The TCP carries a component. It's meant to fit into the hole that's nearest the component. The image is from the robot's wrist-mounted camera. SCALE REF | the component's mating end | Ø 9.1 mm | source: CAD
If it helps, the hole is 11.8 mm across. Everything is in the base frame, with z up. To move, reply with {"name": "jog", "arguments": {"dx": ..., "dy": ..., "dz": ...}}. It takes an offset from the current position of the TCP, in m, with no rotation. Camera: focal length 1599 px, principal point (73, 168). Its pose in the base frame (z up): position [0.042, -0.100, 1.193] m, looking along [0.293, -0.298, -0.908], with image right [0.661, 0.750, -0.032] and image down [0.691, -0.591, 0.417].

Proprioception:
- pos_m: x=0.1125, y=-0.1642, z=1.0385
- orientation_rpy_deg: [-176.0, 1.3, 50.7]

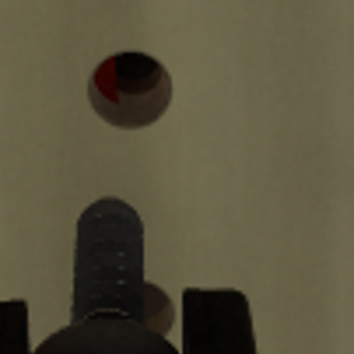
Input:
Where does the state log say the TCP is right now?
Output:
x=0.1125, y=-0.1642, z=1.0385
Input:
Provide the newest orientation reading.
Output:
[-176.0, 1.3, 50.7]
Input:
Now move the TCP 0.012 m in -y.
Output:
{"name": "jog", "arguments": {"dx": 0.0000, "dy": -0.0120, "dz": 0.0000}}
